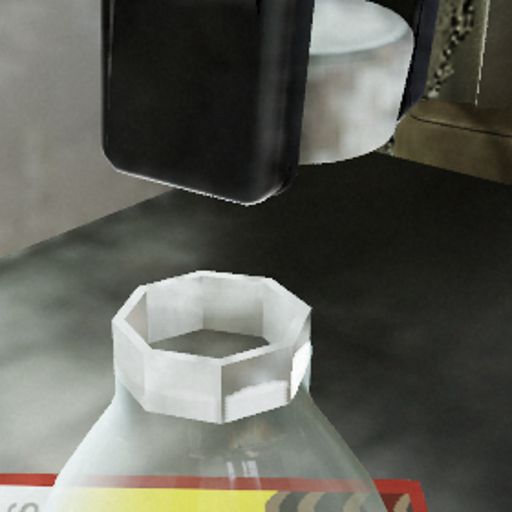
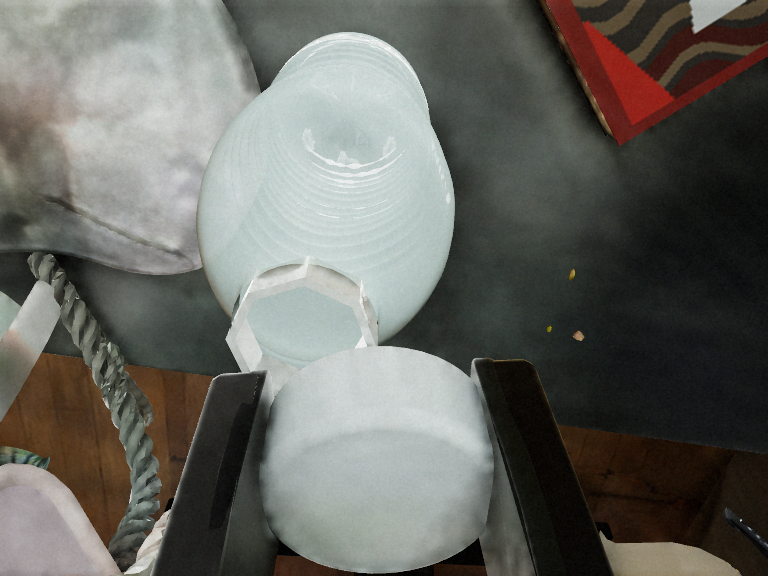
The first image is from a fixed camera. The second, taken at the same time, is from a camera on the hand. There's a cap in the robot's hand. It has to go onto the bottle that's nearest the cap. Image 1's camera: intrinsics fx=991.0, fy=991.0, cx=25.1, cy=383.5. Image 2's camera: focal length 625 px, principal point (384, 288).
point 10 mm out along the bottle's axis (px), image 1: (211, 240)
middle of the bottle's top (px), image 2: (302, 345)
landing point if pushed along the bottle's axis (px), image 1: (262, 275)
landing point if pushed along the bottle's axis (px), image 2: (378, 343)
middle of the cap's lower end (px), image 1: (267, 116)
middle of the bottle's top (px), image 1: (211, 313)
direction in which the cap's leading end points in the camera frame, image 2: [-0.03, -0.56, 0.83]
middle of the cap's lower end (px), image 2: (379, 431)
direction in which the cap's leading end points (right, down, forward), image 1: [0.00, 0.81, 0.59]
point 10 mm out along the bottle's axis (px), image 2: (295, 381)
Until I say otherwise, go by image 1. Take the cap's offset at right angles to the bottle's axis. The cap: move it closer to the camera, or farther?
Closer
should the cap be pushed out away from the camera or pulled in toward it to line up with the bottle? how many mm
pulled in toward the camera, 11 mm
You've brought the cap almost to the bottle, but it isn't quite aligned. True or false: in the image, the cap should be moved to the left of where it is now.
True
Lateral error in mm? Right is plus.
6 mm
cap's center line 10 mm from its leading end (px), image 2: (381, 493)
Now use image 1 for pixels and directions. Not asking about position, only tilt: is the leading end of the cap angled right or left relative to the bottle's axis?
left
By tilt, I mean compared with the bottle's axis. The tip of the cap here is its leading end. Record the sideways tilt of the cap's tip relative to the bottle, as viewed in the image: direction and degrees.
Left, 6°
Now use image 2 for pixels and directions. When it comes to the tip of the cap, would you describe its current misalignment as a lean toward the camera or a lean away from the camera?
Toward
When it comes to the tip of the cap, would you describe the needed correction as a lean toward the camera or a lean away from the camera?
Away
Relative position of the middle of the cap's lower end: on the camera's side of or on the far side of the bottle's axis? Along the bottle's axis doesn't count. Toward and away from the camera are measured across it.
camera's side
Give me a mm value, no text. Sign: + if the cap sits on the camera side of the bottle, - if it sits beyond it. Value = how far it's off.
2
